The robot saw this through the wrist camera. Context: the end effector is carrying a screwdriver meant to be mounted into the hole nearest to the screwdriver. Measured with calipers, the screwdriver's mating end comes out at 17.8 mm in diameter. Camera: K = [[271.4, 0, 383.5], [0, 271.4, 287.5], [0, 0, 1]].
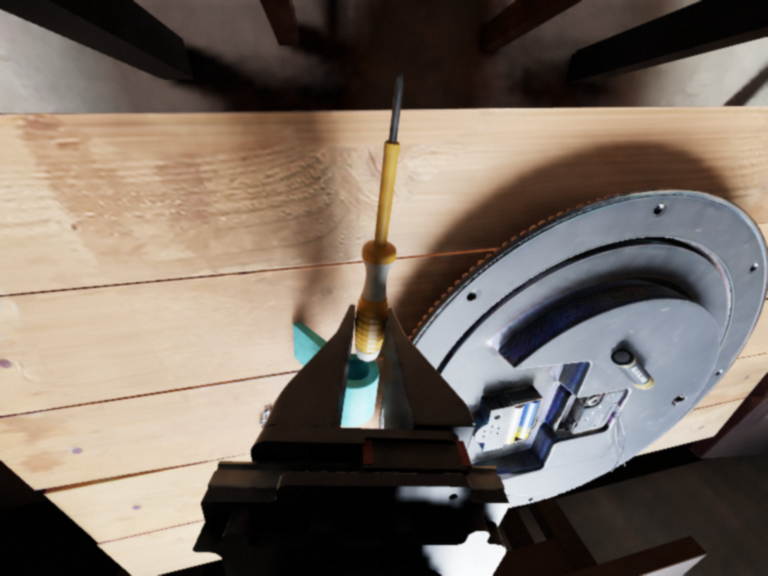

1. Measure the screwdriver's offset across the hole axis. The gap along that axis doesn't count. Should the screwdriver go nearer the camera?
Yes
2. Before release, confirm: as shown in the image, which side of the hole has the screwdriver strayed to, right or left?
Right
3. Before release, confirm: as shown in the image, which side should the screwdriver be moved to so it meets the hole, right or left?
Left
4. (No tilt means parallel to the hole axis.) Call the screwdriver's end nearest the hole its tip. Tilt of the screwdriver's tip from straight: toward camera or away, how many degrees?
Away, 10°
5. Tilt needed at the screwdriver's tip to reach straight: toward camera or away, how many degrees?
Toward, 10°
